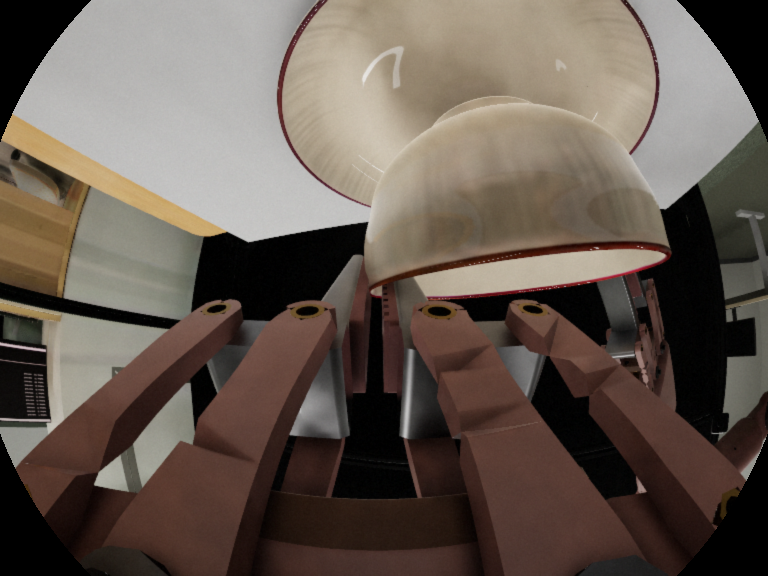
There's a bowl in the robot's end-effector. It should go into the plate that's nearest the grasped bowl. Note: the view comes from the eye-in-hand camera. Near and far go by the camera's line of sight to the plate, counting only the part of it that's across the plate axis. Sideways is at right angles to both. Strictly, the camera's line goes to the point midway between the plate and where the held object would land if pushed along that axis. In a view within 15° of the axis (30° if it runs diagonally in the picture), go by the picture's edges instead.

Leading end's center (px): (489, 137)
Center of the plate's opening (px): (483, 135)
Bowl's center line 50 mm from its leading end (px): (514, 244)
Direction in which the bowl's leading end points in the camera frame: [-0.07, -0.99, 0.13]
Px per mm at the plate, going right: 2.1
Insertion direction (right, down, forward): [-0.01, -0.98, 0.21]
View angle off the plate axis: 49°
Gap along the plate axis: 5.3 mm
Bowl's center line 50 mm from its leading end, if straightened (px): (511, 241)
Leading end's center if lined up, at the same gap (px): (485, 144)
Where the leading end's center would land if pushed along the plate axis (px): (487, 129)
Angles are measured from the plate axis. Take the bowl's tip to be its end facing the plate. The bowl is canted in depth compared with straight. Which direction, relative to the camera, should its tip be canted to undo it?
Away from the camera
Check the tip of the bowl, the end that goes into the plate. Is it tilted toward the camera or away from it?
Toward the camera
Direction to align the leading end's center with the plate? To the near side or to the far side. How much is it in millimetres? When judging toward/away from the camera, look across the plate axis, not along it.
Far side, 4.2 mm
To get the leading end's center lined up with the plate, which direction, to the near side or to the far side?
Far side
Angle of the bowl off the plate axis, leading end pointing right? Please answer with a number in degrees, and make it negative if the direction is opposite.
-1
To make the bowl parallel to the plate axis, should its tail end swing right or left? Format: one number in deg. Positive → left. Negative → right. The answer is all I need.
+1
